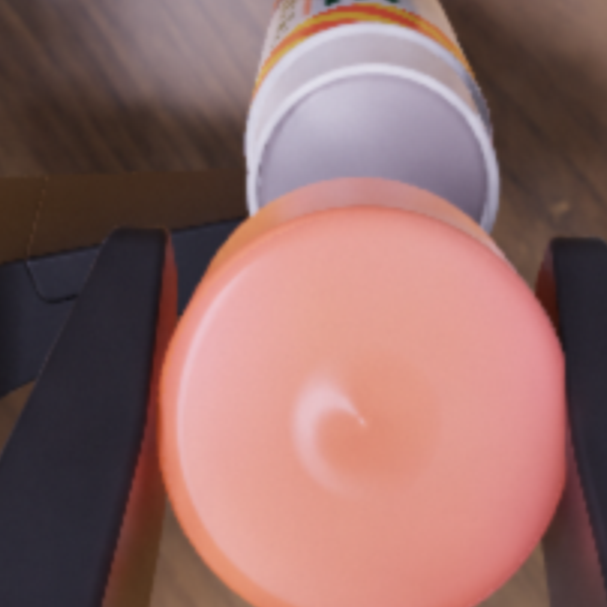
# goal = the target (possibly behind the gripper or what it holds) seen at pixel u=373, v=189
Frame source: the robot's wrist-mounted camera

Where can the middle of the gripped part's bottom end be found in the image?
[359, 352]
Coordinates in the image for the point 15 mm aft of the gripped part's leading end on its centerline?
[362, 391]
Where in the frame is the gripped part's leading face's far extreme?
[375, 532]
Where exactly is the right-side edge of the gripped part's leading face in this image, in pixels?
[531, 337]
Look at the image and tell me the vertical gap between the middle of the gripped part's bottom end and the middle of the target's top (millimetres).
29
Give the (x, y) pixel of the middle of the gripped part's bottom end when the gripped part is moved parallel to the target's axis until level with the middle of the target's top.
[352, 240]
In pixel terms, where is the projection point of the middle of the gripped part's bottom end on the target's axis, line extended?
[385, 290]
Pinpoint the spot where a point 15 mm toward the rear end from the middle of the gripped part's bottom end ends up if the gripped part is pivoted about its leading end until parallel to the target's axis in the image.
[364, 433]
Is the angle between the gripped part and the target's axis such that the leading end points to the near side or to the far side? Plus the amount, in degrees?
11° to the far side
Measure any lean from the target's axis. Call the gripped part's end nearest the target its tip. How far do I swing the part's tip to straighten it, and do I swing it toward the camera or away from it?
11°, toward the camera
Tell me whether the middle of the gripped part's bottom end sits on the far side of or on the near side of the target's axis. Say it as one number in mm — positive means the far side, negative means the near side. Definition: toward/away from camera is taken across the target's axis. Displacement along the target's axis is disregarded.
5
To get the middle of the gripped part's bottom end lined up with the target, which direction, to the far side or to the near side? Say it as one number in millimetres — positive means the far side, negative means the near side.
-5
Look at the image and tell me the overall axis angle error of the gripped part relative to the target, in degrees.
11
